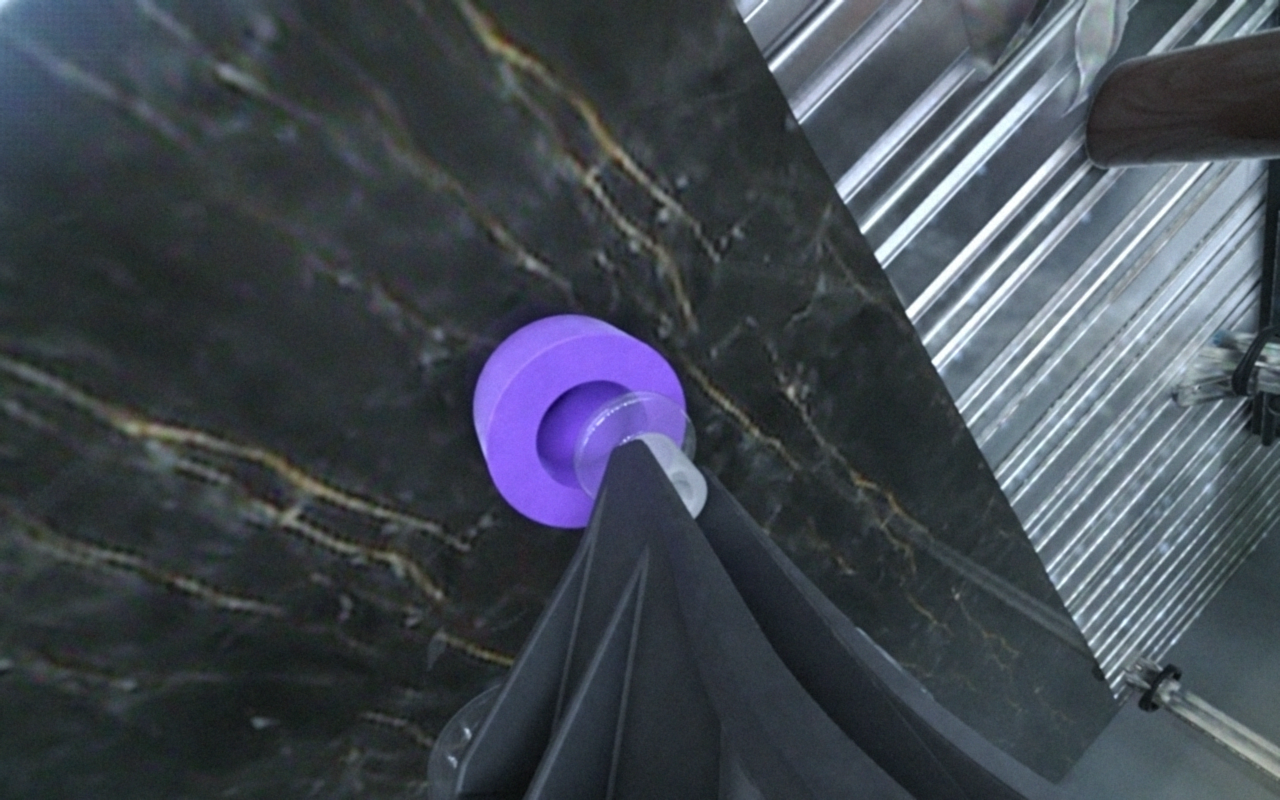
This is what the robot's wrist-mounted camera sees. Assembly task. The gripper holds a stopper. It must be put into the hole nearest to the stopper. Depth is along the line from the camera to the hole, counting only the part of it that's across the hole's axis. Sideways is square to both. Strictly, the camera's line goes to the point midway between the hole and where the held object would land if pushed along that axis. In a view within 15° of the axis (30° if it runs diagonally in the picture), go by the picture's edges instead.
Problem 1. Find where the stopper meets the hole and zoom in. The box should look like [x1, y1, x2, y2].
[530, 320, 770, 560]
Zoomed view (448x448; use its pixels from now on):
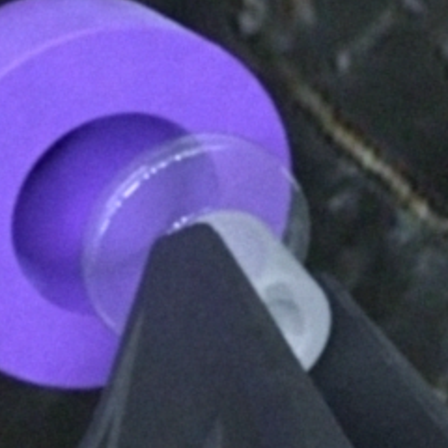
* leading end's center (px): (191, 239)
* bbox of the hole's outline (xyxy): [11, 112, 220, 316]
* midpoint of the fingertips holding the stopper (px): (239, 254)
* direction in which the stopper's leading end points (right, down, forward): [-0.36, -0.35, 0.86]
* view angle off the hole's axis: 30 degrees
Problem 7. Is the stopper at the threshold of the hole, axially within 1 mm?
no
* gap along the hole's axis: 16.7 mm
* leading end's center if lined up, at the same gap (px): (155, 258)
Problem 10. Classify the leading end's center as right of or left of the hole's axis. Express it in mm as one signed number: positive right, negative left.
6.3
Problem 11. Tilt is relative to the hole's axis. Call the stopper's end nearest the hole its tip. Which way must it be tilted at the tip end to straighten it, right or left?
left
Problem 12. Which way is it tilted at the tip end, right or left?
right
